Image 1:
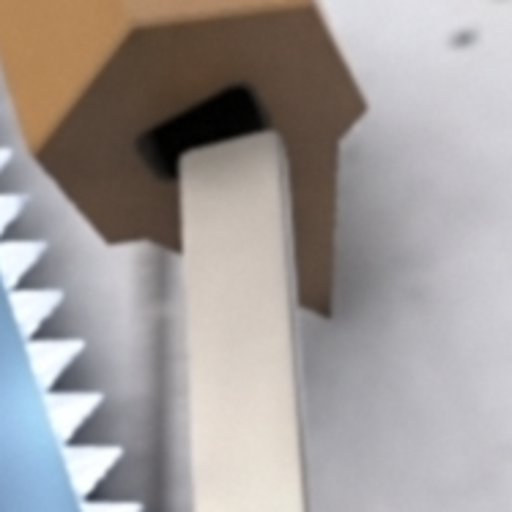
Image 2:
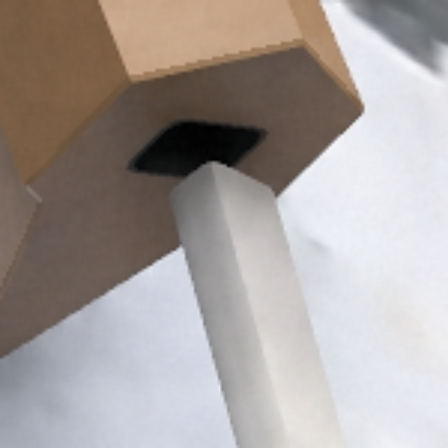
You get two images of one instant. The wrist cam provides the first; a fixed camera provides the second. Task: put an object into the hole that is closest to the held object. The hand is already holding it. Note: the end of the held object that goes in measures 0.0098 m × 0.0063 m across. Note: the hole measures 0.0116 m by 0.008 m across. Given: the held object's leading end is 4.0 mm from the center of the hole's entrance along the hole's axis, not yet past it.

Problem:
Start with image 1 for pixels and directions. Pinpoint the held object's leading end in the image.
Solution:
(233, 159)
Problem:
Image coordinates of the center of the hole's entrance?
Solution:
(204, 133)
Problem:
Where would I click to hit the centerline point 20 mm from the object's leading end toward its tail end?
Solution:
(244, 330)
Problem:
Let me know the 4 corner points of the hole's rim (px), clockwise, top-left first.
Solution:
(134, 138), (242, 80), (272, 127), (167, 183)
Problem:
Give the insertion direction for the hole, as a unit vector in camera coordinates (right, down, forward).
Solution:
[-0.27, -0.84, 0.46]
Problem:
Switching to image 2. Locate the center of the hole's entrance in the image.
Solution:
(197, 150)
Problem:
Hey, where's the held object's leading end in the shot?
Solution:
(220, 190)
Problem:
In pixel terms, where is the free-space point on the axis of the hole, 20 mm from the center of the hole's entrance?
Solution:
(268, 324)
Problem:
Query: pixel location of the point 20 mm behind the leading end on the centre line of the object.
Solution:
(263, 345)
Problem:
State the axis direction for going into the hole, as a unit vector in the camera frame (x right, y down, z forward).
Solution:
[-0.36, -0.80, 0.48]
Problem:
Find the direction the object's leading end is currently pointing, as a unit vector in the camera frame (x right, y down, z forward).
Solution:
[-0.24, -0.70, 0.67]
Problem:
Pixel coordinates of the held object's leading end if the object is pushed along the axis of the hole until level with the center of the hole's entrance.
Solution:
(206, 155)
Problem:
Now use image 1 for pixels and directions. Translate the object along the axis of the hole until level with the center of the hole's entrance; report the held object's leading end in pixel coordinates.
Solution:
(221, 129)
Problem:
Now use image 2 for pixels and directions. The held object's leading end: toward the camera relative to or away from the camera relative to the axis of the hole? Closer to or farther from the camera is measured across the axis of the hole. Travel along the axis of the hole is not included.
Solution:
Away
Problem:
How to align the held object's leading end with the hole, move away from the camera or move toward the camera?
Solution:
Toward
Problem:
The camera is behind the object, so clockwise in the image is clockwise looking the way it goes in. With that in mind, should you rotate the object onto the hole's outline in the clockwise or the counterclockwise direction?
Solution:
Rotate it in the counterclockwise direction.
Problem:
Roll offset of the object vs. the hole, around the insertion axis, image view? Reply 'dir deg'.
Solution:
cw 11
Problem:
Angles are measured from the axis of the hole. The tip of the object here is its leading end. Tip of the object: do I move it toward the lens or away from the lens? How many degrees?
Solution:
Toward the lens, 13°
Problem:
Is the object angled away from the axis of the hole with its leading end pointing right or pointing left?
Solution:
Right
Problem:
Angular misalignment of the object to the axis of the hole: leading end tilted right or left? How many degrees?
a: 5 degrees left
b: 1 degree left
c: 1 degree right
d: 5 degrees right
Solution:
d
